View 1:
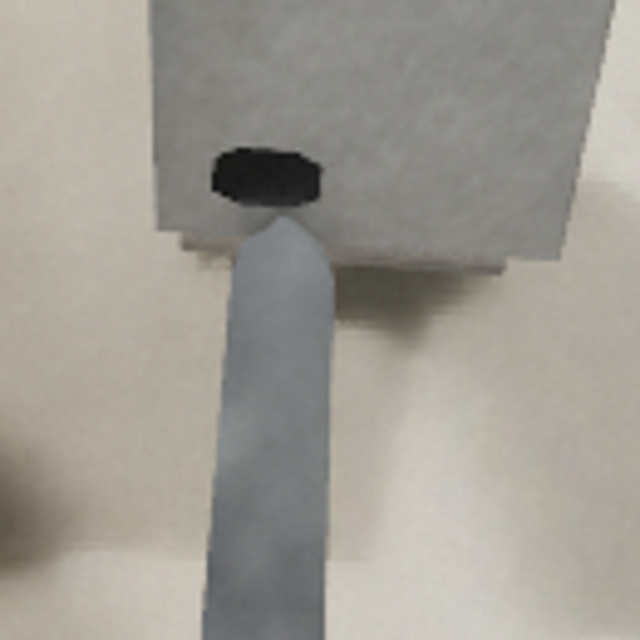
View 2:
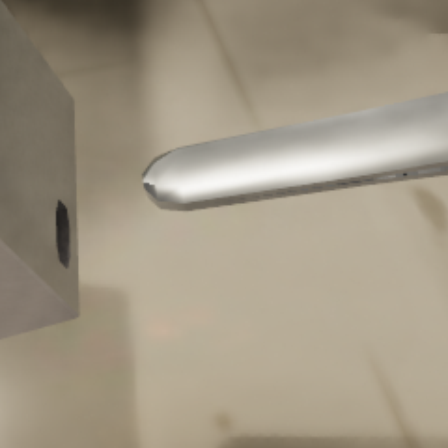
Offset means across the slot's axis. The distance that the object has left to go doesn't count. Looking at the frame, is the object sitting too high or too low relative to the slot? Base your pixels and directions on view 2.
Too high

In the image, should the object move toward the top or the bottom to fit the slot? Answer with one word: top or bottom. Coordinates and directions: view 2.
bottom

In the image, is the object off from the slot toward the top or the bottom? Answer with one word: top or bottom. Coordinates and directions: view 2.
top

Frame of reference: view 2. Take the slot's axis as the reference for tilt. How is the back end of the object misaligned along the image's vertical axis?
Tilted down

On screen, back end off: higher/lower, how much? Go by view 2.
Lower, 8°

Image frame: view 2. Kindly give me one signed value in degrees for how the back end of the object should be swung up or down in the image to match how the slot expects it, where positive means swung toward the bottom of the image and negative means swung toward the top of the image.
-8°

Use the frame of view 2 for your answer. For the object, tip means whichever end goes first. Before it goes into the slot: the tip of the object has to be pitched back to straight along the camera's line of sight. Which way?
Away from the lens

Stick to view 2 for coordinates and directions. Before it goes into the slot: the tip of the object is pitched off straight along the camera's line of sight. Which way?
Toward the lens

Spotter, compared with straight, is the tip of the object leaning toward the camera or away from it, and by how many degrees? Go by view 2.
Toward the camera, 9°
